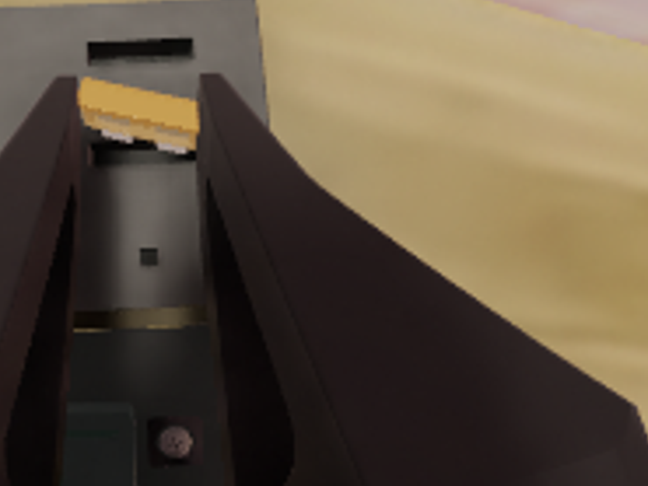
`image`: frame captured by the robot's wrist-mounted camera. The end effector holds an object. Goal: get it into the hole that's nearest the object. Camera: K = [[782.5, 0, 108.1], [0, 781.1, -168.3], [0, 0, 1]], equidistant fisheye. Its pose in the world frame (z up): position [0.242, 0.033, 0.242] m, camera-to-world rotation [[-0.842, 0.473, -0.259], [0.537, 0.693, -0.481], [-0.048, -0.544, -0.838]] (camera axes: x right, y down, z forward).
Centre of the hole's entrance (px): (144, 152)
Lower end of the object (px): (144, 143)
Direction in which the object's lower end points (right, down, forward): [0.07, 0.66, 0.75]
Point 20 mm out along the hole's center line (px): (144, 129)
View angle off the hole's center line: 9°
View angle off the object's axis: 19°

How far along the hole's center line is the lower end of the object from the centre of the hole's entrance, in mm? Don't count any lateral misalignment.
Can't tell exactly from nearly end-on: roughly 0 to 9 mm. A side view would help.
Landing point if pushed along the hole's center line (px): (144, 149)
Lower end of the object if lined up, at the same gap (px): (144, 146)

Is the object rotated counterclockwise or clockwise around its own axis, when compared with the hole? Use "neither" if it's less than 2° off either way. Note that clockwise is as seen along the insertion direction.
Clockwise

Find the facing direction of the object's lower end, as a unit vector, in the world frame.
[0.06, 0.14, -0.99]

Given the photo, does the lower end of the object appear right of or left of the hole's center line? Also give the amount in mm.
0.0 mm

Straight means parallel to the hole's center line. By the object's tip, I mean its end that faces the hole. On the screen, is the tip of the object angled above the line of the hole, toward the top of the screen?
No

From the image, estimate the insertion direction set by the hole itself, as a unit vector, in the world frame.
[0.00, 0.00, -1.00]

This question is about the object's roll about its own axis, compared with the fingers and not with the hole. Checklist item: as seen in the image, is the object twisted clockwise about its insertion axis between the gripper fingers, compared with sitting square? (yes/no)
Yes

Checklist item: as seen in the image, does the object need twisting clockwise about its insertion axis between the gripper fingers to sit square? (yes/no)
No
